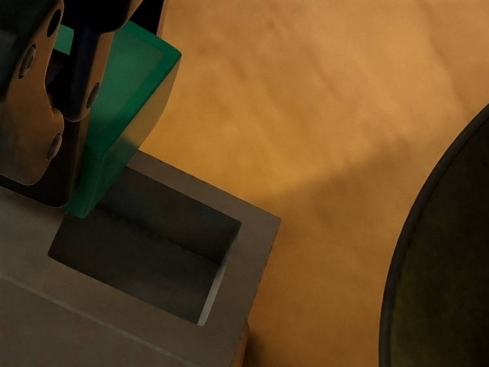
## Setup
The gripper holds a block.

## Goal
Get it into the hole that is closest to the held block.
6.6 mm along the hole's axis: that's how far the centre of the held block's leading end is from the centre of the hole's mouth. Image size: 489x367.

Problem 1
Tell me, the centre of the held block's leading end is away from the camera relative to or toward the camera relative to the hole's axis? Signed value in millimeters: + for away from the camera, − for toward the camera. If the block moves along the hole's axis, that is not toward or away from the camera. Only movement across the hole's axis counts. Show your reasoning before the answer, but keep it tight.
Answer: Leading end at (59, 129), hole at (147, 237)
Gap along the axis ≈ 6.6 mm
Pushed straight in, it lands at (49, 151)
Its miss has a component of 36.2 px away from the camera
Scale that way ≈ 2.89 px/mm
Offset = 36.2 / 2.89 = 12.5 mm
Final answer: +12.5
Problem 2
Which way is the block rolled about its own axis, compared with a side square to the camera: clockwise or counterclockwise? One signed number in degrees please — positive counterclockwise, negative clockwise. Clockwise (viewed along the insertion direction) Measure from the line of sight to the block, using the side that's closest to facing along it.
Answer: -21
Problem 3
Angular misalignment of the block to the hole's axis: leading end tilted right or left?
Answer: right
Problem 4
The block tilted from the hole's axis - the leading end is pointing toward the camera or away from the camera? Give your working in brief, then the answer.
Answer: Leading end at (59, 129)
10 mm back along its center line: (65, 104)
If it were straight, that would be at (74, 96)
The difference has a component of 9.0 px toward the camera
At about 2.81 px/mm, that's 9.0 / 2.81 = 3.2 mm
Its back end leans asin(3.2 / 10) = 19° that way, so its leading end points away from the camera
Final answer: away
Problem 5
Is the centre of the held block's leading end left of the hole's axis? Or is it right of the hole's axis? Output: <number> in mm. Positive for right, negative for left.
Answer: -27.5
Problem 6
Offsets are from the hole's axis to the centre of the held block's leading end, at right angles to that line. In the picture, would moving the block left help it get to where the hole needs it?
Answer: No
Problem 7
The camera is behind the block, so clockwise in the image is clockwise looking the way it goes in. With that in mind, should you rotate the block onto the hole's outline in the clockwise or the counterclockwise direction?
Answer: Rotate it in the counterclockwise direction.
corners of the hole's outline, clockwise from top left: (96, 151), (243, 222), (203, 330), (43, 255)
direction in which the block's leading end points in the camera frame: [-0.25, 0.49, 0.84]
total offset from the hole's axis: 30.2 mm
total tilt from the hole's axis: 19 deg
